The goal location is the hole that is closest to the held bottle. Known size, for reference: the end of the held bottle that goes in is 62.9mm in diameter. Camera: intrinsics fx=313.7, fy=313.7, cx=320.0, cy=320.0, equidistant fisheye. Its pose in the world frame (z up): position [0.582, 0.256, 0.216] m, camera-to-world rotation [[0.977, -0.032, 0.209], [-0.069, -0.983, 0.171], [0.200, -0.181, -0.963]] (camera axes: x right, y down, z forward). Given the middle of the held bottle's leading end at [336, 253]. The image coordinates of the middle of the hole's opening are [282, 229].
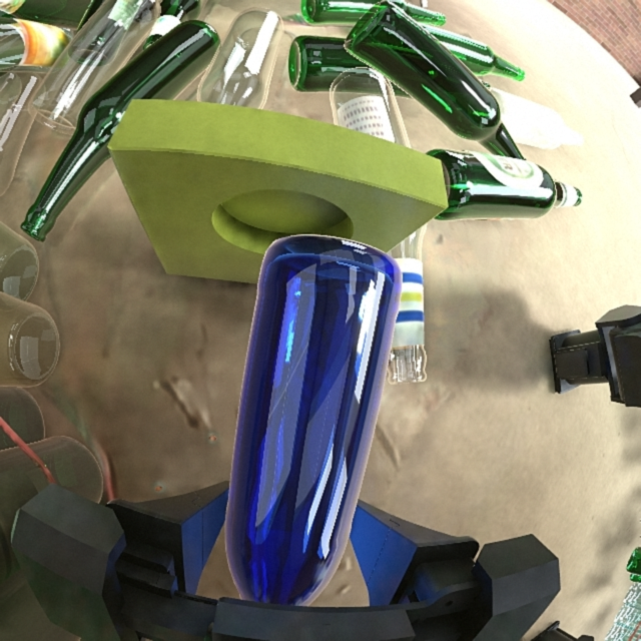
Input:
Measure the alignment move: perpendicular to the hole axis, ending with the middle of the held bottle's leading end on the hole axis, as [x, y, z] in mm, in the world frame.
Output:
[-24.8, 3.0, -2.8]

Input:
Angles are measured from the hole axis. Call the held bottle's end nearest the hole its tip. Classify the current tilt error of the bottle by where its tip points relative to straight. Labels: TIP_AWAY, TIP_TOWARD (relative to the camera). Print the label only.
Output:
TIP_TOWARD

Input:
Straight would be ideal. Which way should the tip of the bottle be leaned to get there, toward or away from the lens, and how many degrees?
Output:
Away from the lens, 11°

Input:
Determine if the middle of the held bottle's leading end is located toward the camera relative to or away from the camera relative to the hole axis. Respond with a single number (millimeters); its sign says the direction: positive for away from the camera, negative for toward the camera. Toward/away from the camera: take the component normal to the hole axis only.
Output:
1

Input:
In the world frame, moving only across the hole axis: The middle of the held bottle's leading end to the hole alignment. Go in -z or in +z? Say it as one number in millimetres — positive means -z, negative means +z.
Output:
3

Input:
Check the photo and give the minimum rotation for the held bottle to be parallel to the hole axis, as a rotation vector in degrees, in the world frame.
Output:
[-11, 1, 5]

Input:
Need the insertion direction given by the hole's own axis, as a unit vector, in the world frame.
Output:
[0.12, 0.99, 0.00]

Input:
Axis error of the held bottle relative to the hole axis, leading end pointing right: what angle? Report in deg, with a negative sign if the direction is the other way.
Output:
7

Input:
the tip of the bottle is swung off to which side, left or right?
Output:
right

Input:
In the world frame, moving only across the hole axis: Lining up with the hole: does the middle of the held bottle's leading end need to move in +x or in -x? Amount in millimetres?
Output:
-x, 25 mm

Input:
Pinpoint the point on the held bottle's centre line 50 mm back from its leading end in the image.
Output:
[316, 363]

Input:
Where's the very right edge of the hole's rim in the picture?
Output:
[353, 234]

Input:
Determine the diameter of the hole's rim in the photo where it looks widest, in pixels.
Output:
142 px

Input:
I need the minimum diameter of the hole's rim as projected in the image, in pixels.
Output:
67 px

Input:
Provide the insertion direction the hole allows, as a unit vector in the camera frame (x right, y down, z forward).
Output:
[0.05, -0.98, 0.19]

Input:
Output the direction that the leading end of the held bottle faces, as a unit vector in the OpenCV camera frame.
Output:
[0.18, -0.98, 0.02]

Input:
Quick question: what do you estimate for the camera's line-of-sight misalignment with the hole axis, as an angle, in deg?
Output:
63°

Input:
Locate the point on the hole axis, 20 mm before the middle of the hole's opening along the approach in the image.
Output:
[278, 270]

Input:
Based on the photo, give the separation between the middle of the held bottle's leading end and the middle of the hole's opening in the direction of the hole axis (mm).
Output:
10 mm

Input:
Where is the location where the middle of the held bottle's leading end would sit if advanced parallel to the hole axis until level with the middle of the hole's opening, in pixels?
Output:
[336, 233]

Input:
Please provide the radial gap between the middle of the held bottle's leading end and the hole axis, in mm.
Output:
25 mm
